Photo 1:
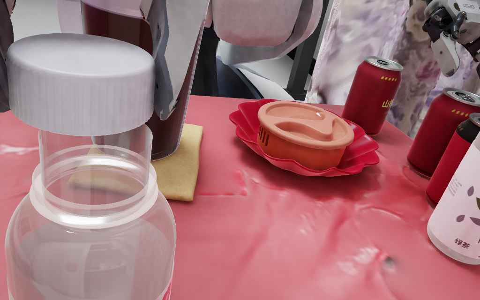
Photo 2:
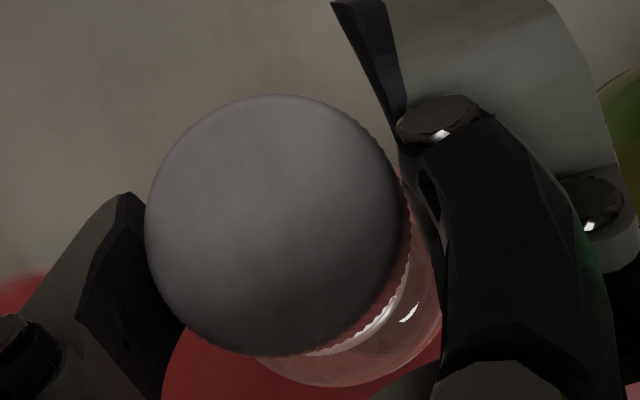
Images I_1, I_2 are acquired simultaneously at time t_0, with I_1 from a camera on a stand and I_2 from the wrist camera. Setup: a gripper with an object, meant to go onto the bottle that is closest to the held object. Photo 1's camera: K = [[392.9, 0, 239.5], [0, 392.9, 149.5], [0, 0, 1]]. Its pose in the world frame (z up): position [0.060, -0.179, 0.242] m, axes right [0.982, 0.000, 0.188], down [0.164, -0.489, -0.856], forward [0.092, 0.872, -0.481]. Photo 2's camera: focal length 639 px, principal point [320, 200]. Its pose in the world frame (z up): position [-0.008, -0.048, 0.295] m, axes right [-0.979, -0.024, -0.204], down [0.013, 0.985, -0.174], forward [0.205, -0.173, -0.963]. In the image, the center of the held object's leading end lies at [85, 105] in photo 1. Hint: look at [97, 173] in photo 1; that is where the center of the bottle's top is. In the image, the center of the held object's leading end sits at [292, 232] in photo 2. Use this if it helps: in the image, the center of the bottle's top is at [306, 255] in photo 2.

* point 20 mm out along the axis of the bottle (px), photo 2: [282, 245]
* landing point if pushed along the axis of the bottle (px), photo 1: [85, 174]
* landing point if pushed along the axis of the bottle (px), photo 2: [322, 247]
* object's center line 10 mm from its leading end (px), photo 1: [85, 75]
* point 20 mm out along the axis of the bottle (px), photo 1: [98, 123]
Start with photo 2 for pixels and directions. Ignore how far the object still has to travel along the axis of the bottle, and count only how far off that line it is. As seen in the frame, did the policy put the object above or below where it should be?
Above
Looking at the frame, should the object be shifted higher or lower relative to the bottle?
Lower
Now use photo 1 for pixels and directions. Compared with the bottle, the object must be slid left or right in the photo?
Right
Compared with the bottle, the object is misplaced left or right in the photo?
Left
